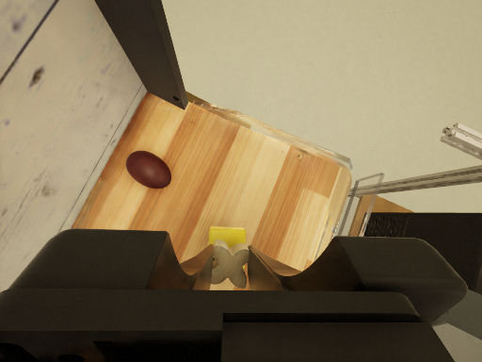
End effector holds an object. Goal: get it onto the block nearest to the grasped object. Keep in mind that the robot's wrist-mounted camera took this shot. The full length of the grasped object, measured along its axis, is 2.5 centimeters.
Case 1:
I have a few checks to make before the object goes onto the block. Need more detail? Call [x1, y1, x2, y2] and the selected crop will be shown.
[150, 180, 270, 300]
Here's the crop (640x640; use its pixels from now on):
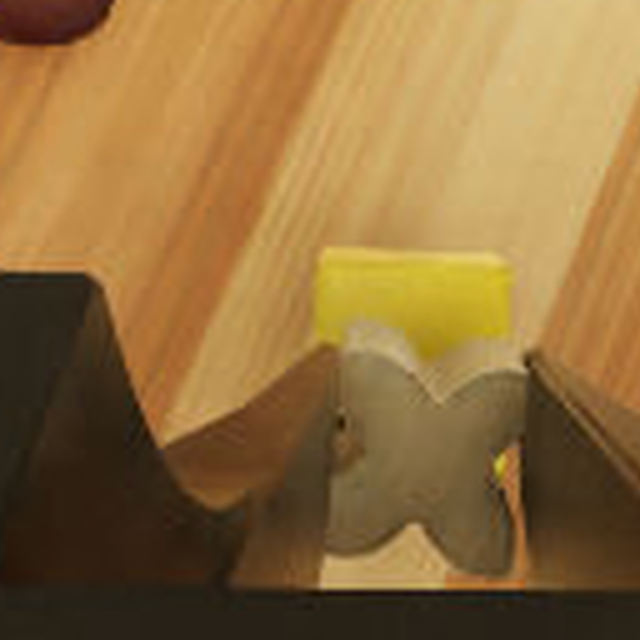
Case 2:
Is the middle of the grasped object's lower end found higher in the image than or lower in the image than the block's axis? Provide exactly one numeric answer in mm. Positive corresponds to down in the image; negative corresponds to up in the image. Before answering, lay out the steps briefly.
Leading end at [418, 415], block at [411, 368]
Gap along the axis ≈ 3.0 mm
Pushed straight on, it lands at [417, 411]
Its miss has a component of 43.1 px down in the image
Scale that way ≈ 7.33 px/mm
Offset = 43.1 / 7.33 = 5.9 mm
Answer: 5.9
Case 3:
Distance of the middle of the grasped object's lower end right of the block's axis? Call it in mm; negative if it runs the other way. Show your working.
Leading end at [418, 415], block at [411, 368]
Gap along the axis ≈ 3.0 mm
Pushed straight on, it lands at [417, 411]
Its miss has a component of 6.7 px right
Scale that way ≈ 7.04 px/mm
Offset = 6.7 / 7.04 = 1.0 mm
Answer: 1.0
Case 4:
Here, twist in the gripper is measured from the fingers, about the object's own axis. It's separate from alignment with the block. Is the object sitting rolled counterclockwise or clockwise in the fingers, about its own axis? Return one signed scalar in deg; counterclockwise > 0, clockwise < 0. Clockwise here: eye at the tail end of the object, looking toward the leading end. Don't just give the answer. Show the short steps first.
Across its leading end, its midline runs from [332, 403] to [504, 428]
Square in the fingers, that would run from [330, 414] to [505, 417]
So it's rolled about 7° clockwise
Answer: -7
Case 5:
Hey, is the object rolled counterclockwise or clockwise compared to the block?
Clockwise
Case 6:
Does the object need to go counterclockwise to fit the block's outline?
Yes
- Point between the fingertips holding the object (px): [421, 371]
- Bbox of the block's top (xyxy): [306, 260, 512, 477]
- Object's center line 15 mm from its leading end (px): [422, 442]
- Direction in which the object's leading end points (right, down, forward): [-0.09, 0.12, 0.99]
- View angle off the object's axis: 12 degrees
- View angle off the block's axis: 9 degrees
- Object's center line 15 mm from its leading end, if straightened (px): [424, 439]
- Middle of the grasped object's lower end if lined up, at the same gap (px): [412, 372]
